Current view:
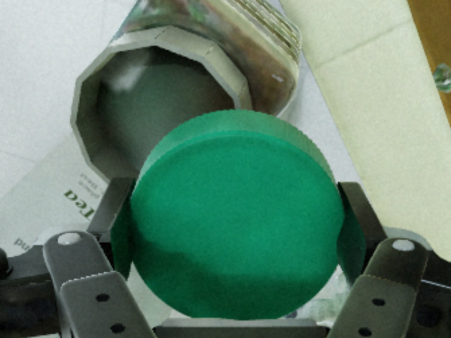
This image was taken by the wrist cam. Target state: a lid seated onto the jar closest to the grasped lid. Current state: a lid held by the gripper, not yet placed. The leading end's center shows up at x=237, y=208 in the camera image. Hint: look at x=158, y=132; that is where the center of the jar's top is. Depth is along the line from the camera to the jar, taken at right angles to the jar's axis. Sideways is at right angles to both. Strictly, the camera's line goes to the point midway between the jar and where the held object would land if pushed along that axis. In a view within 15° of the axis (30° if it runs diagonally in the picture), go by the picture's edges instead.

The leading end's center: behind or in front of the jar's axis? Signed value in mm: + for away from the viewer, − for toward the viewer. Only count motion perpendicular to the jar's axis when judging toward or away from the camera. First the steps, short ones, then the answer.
Leading end at x=237, y=208, jar at x=158, y=132
Gap along the axis ≈ 9.7 mm
Pushed straight on, it lands at x=241, y=194
Its miss has a component of 20.2 px away from the viewer
Scale that way ≈ 2.6 px/mm
Offset = 20.2 / 2.6 = 7.8 mm
Answer: 7.8
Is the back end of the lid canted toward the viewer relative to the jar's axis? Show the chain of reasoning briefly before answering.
Leading end at x=237, y=208
20 mm back along its center line: x=237, y=237
If it were straight, that would be at x=228, y=242
The difference has a component of 8.1 px toward the viewer
At about 2.77 px/mm, that's 8.1 / 2.77 = 2.9 mm
Its back end leans asin(2.9 / 20) = 8° that way, so its leading end points away from the viewer
Answer: Yes
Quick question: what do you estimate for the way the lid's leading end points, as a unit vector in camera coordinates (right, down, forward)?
[-0.04, -0.46, 0.89]
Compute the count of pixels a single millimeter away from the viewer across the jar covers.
2.7
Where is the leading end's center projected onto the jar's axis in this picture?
x=149, y=144
